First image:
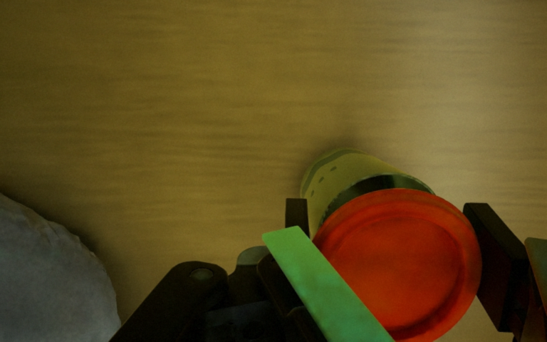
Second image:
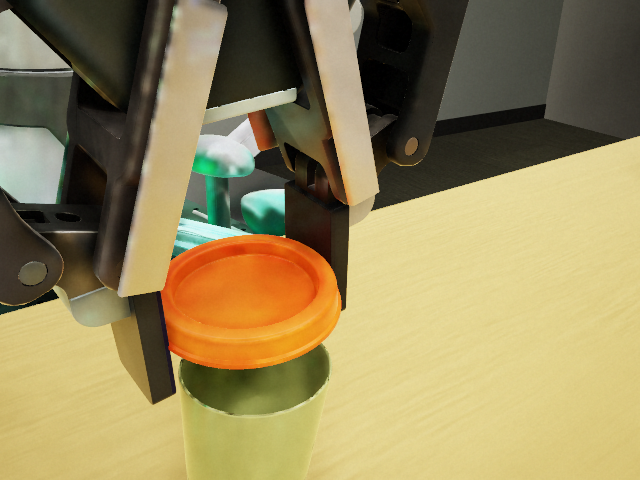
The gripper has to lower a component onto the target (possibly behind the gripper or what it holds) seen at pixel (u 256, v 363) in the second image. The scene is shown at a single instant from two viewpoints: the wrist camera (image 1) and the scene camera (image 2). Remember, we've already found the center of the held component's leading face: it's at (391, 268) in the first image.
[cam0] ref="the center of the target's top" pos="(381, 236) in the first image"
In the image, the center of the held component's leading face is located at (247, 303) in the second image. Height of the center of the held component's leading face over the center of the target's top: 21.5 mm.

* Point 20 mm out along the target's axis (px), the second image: (255, 303)

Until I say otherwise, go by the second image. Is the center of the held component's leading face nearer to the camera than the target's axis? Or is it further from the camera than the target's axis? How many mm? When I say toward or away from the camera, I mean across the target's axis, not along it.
Nearer, 3 mm

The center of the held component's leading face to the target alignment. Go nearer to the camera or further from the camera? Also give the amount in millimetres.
Further, 3 mm

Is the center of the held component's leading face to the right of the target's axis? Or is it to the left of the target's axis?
Left
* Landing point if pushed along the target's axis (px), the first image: (372, 240)
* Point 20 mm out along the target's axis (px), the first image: (399, 262)

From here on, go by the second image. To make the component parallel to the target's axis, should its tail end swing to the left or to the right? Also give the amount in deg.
Right, 2 deg
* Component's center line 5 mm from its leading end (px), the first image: (394, 277)
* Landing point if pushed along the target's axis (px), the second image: (249, 369)
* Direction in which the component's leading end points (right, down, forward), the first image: [0.00, -0.32, 0.95]

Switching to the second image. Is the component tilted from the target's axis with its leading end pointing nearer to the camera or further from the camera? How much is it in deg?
Further, 5 deg

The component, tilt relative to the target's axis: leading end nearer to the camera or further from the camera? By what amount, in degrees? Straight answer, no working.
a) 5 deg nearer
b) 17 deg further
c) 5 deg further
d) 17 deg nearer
c
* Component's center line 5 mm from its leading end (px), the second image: (246, 288)
